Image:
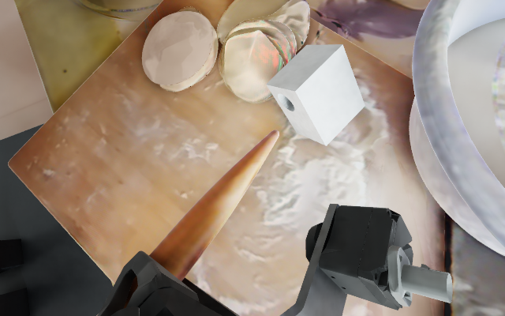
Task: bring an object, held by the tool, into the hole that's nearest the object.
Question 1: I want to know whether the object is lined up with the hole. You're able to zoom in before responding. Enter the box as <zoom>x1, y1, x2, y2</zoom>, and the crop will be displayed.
<zoom>210, 60, 340, 190</zoom>
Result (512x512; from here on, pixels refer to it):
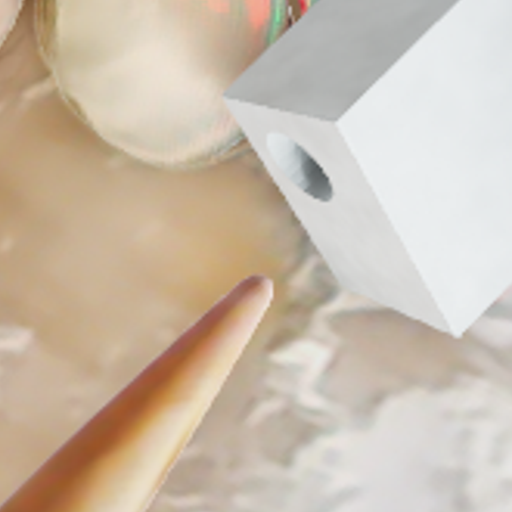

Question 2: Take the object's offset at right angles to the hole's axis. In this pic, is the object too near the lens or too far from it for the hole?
Too far

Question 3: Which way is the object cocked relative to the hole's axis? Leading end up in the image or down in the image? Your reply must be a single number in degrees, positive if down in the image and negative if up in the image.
-5
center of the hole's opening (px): (299, 167)
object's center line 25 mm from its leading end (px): (186, 375)
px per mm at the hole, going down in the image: 5.2
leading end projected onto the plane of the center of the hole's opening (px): (334, 210)

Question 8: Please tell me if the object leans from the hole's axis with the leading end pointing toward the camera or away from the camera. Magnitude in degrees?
10° away

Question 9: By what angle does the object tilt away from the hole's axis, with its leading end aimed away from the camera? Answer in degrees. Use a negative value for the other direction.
10
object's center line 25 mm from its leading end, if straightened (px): (174, 370)
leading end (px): (265, 280)
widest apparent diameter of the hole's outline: 90 px
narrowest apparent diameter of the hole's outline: 32 px
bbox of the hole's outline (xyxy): [266, 132, 333, 201]
